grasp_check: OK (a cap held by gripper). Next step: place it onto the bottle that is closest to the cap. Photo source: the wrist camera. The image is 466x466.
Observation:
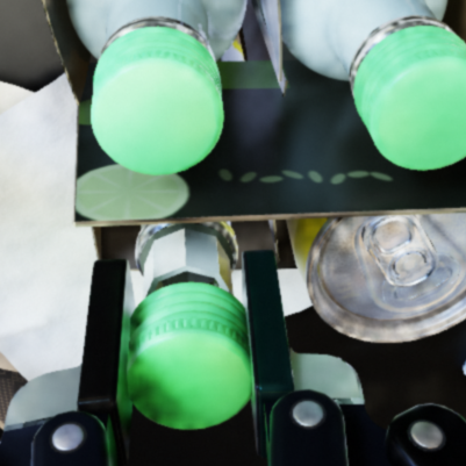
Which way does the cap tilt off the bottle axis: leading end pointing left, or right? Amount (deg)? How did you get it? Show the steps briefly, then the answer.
Leading end at (190, 328)
10 mm back along its center line: (190, 360)
If it were straight, that would be at (191, 363)
The difference has a component of 0.5 px left
At about 5.05 px/mm, that's 0.5 / 5.05 = 0.1 mm
Its back end leans asin(0.1 / 10) = 1° that way, so its leading end points right
Final answer: 1° right
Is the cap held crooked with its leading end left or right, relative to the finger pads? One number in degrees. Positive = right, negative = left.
0
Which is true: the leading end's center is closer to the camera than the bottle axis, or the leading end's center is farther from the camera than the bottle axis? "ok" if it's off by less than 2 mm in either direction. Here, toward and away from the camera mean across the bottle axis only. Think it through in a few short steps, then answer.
Leading end at (190, 328), bottle at (188, 300)
Gap along the axis ≈ 13.3 mm
Pushed straight on, it lands at (188, 286)
Its miss has a component of 13.7 px closer to the camera
Scale that way ≈ 3.36 px/mm
Offset = 13.7 / 3.36 = 4.1 mm
Final answer: closer
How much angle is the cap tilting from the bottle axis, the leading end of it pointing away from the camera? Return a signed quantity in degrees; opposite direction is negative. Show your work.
If it were straight, the cap would be seen about 44° from end-on
It's seen about 38° from end-on
Its back end leans 44 - 38 = 6° closer to the camera, so its leading end points farther from the camera
Final answer: +6
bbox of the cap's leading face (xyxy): [128, 277, 250, 374]
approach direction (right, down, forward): [-0.07, -0.56, 0.83]
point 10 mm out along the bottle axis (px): (189, 331)
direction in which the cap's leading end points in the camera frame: [-0.06, -0.48, 0.88]
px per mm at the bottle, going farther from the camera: 3.3
